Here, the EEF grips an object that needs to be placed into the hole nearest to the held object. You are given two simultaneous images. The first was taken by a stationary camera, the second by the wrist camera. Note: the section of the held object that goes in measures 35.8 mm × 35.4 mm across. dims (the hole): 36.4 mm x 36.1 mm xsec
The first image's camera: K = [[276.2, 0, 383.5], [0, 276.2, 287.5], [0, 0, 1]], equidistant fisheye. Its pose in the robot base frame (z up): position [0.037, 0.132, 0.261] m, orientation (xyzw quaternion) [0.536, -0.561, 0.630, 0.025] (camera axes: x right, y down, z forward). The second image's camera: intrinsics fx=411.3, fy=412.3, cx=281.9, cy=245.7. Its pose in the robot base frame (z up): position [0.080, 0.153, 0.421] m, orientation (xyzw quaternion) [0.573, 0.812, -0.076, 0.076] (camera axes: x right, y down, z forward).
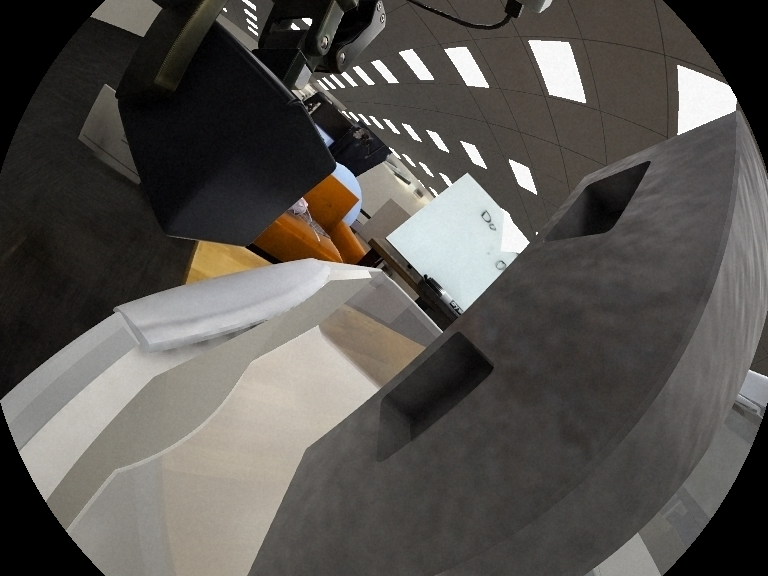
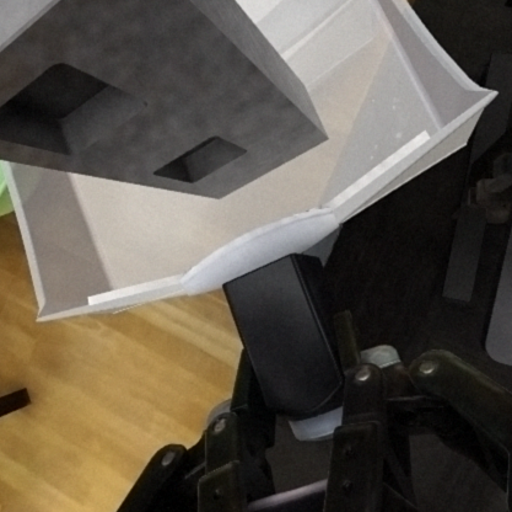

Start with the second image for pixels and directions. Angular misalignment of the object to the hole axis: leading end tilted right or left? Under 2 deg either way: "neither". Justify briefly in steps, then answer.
Leading end at [272, 269]
50 mm back along its center line: [313, 383]
If it were straight, that would be at [318, 379]
The difference has a component of 6.9 px left
At about 2.4 px/mm, that's 6.9 / 2.4 = 2.9 mm
Its back end leans asin(2.9 / 50) = 3° that way, so its leading end points right
Answer: Right
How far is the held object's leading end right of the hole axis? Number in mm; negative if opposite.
10.6
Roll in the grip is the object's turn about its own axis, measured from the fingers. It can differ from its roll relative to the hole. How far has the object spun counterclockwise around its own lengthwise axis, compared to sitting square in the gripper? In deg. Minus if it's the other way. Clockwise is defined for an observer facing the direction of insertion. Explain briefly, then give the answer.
Across its leading end, its midline runs from [238, 284] to [308, 254]
Square in the fingers, that would run from [236, 284] to [310, 254]
So it's rolled about 8° counterclockwise
Answer: 8
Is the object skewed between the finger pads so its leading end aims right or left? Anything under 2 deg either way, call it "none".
none
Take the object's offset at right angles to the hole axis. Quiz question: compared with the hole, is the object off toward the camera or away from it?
Toward it
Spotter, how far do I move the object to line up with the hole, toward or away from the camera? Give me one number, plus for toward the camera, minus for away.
-13.1 mm
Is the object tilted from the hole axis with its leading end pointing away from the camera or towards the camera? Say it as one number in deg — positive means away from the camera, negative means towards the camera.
5
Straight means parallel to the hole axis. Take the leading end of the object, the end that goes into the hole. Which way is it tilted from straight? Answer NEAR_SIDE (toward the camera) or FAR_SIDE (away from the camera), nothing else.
FAR_SIDE
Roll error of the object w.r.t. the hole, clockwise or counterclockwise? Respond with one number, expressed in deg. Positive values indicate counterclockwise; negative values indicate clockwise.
0
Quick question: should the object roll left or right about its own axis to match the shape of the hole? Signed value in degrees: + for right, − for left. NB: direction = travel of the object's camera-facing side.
0
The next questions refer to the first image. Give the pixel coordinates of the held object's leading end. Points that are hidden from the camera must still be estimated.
[263, 192]
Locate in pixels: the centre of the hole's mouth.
[425, 388]
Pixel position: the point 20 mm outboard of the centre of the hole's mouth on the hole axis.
[374, 339]
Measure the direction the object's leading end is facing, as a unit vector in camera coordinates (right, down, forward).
[0.62, 0.79, 0.02]
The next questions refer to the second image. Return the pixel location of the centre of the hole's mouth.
[202, 161]
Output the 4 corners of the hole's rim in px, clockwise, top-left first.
[150, 174], [214, 134], [249, 151], [192, 183]
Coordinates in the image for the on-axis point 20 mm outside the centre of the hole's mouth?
[217, 199]
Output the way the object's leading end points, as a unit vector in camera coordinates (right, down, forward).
[-0.34, -0.92, 0.21]
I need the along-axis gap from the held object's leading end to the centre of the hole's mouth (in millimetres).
62.4 mm
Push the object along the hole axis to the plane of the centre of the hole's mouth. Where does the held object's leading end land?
[219, 143]
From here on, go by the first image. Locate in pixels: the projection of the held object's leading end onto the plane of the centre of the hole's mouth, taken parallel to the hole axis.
[459, 392]
